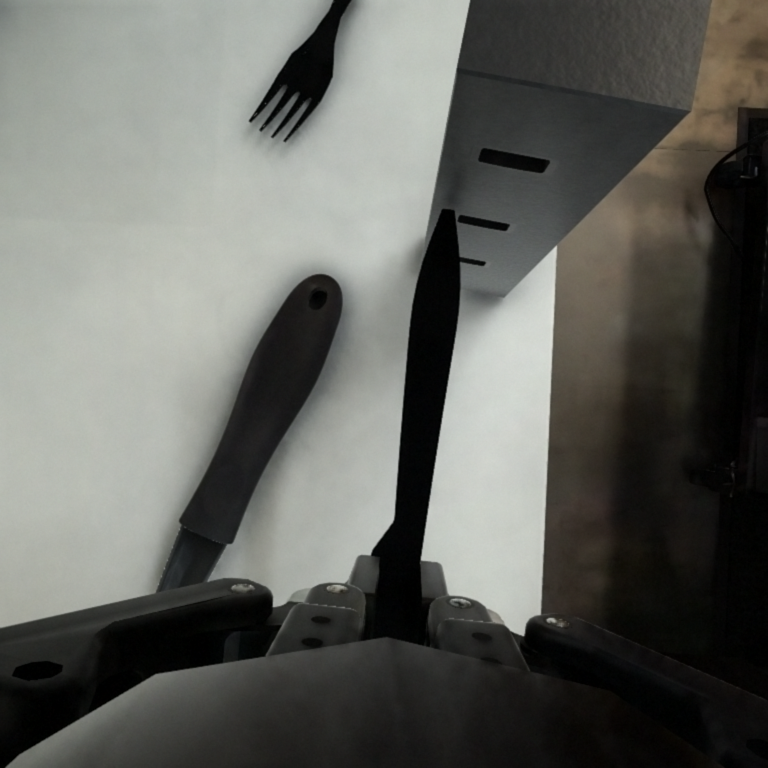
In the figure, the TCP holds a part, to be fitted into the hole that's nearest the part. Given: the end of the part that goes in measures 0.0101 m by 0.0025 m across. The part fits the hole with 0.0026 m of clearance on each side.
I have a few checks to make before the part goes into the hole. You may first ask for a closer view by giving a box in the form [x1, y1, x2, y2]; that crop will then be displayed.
[350, 120, 570, 340]
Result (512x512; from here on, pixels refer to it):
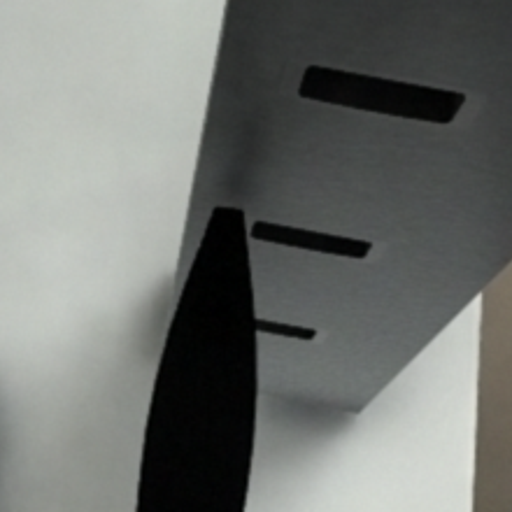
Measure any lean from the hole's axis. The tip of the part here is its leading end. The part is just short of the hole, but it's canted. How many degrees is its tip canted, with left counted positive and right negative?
+5°
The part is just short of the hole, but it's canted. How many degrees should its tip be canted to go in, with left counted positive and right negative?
-5°
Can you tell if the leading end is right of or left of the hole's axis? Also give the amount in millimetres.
11 mm left
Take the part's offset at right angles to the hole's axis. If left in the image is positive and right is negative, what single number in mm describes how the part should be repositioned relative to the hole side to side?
-11 mm
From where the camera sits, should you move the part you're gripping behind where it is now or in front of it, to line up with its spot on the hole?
Behind
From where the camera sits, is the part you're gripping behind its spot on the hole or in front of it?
In front
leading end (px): (228, 209)
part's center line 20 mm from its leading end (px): (209, 371)
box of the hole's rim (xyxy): [248, 219, 374, 260]
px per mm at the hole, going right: 7.8
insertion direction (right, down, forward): [0.20, -0.98, 0.04]
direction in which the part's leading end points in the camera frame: [0.12, -0.99, 0.05]
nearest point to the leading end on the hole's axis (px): (307, 250)
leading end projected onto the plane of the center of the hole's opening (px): (230, 198)
